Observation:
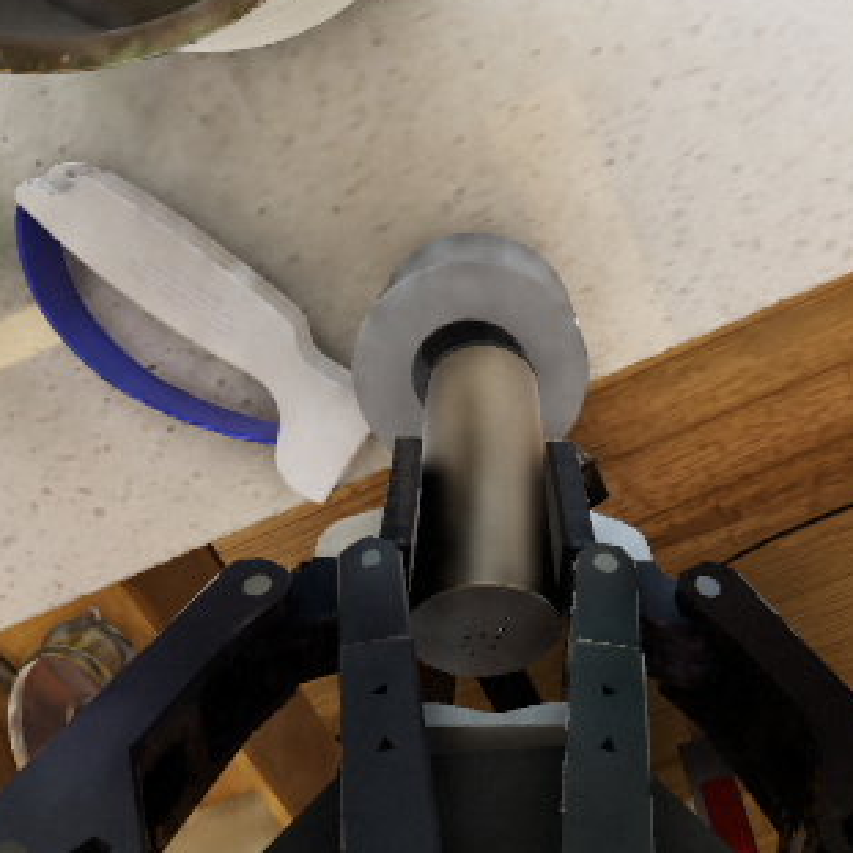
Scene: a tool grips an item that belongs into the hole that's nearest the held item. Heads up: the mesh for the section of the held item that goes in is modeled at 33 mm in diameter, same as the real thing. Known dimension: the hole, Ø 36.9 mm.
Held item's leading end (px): [482, 385]
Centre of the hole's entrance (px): [471, 376]
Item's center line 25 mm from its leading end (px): [483, 445]
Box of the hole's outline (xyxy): [411, 319, 530, 430]
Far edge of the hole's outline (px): [466, 430]
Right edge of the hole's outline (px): [530, 381]
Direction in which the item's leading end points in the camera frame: [-0.07, -0.55, 0.83]
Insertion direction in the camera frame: [-0.05, -0.28, 0.96]
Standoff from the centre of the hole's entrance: 11.1 mm
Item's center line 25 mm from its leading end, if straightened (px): [480, 421]
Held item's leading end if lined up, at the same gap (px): [469, 389]
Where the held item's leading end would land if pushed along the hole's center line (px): [483, 371]
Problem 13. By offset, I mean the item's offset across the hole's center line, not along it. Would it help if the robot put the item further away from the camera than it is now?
Yes
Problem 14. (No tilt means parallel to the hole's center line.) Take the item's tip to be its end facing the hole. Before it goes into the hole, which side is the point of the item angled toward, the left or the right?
It's angled toward the left.
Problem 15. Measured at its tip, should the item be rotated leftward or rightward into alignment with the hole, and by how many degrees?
Rightward, 3.4°
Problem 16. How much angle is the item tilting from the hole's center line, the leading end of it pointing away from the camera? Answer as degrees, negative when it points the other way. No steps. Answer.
-17.3
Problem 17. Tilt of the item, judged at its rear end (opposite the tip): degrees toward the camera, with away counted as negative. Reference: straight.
-17.3°
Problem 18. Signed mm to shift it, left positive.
3.7 mm
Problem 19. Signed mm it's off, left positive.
-3.7 mm
